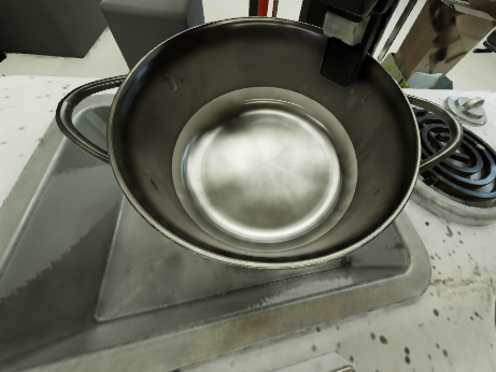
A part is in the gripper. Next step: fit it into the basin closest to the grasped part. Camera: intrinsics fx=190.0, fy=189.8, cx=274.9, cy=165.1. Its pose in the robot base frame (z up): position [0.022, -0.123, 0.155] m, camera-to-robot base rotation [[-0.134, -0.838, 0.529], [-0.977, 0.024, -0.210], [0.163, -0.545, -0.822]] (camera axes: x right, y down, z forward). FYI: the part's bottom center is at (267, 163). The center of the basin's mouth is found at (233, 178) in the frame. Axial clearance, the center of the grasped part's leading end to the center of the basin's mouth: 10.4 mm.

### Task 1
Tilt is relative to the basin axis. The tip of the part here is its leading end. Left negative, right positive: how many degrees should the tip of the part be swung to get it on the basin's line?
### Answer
-4°

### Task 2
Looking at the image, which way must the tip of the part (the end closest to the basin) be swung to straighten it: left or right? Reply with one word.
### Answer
left

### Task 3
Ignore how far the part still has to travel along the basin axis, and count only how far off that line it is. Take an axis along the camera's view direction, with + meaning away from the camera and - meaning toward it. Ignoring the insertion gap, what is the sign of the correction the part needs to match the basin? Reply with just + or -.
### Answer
-

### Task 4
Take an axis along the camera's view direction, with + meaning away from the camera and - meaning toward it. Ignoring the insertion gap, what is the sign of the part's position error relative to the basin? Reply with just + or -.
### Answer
+

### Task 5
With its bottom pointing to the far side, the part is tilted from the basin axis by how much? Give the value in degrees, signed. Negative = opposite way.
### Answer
8

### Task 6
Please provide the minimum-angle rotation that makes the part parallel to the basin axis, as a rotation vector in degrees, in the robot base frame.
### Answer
[5, 8, 0]

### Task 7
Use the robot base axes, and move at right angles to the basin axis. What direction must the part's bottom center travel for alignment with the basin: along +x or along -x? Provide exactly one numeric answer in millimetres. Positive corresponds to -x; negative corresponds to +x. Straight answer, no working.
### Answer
5.6

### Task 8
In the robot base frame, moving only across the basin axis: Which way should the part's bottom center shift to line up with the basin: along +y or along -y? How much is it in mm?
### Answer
+y, 24.5 mm
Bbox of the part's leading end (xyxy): [191, 108, 337, 240]
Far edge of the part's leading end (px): (270, 107)
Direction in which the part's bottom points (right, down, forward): [-0.10, 0.43, 0.90]
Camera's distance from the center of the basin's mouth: 14.2 cm
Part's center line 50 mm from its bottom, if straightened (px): (279, 109)
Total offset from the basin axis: 25.1 mm
